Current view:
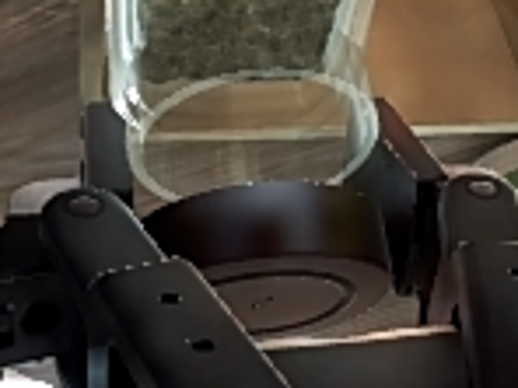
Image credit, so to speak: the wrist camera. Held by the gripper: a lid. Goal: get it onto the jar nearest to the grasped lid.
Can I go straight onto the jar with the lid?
No. Tilt the lid's rear end 4° towards the camera, pivoting on its leading end. Shift the lid 2.0 mm right and 23.6 mm towards the camera. Then guide it straight on.

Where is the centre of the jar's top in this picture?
[254, 147]

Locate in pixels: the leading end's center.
[254, 238]

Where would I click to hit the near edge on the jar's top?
[244, 69]

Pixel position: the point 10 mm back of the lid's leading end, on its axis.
[259, 292]

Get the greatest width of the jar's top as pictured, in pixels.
251 px

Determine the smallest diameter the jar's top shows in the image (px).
139 px

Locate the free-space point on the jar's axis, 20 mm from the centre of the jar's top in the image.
[270, 265]

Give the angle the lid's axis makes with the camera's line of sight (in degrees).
67°

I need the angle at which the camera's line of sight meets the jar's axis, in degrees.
57°

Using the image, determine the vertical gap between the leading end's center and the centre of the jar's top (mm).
3.1 mm

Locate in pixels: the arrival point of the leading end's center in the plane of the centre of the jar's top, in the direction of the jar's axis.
[252, 222]
